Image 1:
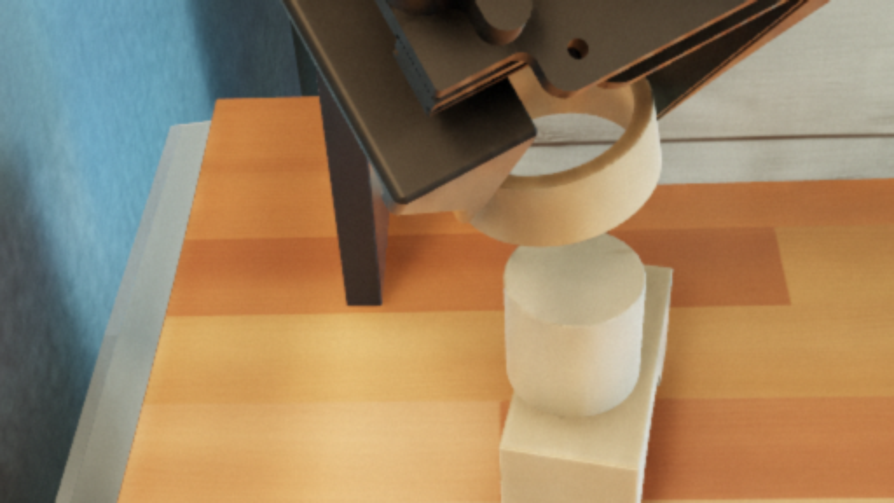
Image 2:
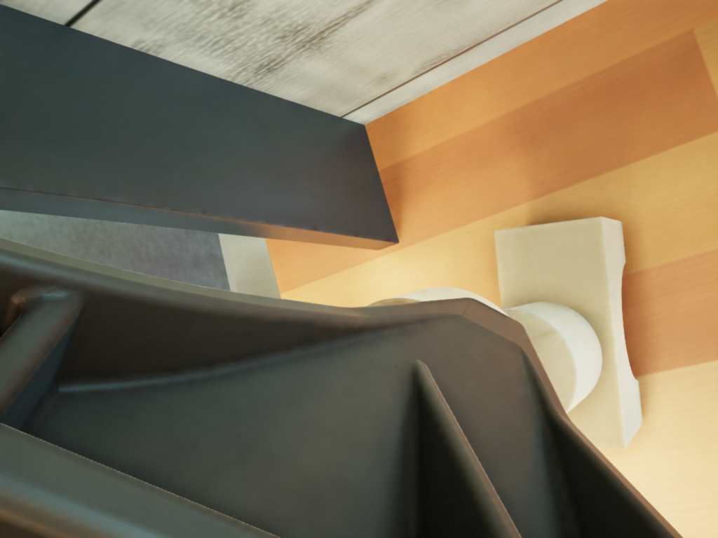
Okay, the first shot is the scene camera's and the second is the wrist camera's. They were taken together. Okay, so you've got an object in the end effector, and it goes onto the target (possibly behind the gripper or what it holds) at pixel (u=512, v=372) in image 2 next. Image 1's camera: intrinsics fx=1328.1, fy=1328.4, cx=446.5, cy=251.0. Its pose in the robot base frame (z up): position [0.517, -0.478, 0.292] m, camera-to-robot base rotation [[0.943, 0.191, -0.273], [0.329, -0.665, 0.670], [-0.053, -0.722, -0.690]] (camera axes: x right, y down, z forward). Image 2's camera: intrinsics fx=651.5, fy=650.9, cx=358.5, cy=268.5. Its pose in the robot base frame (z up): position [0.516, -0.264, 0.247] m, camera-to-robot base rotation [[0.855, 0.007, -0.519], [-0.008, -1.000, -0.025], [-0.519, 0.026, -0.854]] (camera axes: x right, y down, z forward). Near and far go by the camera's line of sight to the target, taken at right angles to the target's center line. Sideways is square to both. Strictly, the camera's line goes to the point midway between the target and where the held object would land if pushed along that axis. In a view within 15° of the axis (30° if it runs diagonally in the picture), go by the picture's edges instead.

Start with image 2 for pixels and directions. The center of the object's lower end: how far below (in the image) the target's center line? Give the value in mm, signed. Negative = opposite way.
-3
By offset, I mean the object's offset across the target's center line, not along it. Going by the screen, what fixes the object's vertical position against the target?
Bring it lower
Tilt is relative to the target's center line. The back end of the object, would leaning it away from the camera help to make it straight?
No
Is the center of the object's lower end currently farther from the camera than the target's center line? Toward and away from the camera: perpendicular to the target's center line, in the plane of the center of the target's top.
Yes
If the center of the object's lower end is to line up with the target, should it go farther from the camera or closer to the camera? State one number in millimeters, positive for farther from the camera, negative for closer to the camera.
-3
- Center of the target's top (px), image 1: (574, 274)
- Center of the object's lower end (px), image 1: (556, 171)
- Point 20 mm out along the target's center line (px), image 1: (575, 200)
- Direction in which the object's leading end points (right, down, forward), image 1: [0.21, 0.68, 0.70]
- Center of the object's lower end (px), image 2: (451, 385)
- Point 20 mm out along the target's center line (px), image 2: (481, 387)
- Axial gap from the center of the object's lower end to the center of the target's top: 26 mm
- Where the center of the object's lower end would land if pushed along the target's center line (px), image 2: (494, 366)
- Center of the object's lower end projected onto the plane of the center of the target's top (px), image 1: (555, 267)
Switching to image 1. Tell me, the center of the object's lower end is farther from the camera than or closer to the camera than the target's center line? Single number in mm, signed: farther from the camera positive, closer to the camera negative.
2
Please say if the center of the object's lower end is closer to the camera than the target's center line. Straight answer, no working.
No
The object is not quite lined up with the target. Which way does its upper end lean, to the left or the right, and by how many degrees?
To the left, 9°
